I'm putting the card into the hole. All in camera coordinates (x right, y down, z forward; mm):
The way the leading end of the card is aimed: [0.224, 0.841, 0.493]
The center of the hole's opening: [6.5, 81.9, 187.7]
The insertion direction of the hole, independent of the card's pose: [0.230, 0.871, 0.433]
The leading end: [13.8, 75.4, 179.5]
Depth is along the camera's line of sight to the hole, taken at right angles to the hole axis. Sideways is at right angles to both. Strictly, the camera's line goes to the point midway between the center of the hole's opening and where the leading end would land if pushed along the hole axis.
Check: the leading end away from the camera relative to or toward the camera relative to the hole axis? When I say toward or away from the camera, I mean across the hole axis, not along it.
toward
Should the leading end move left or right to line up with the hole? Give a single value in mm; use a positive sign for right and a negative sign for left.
-8.3
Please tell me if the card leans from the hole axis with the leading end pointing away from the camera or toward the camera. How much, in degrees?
away, 4 degrees
